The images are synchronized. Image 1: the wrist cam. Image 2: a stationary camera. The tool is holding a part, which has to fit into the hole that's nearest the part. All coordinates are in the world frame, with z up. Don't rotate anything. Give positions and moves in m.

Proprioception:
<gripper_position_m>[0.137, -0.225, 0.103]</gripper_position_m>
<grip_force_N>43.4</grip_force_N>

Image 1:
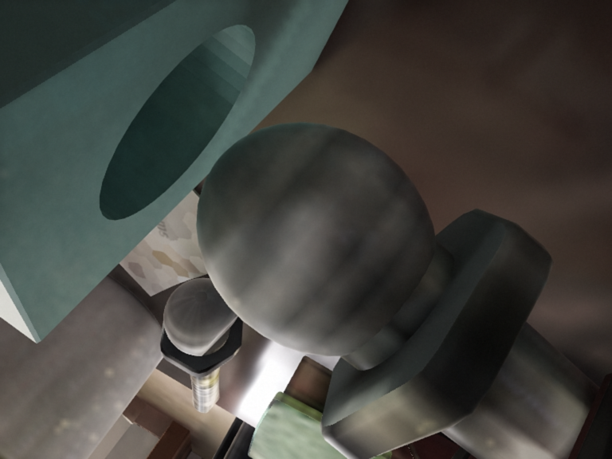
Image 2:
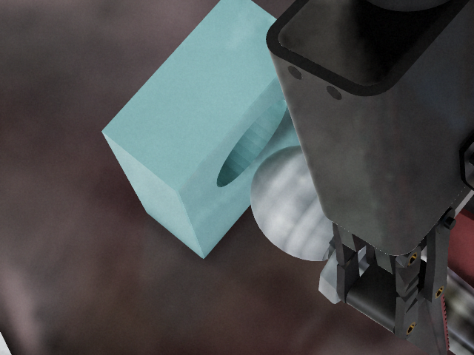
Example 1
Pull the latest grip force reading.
43.4 N
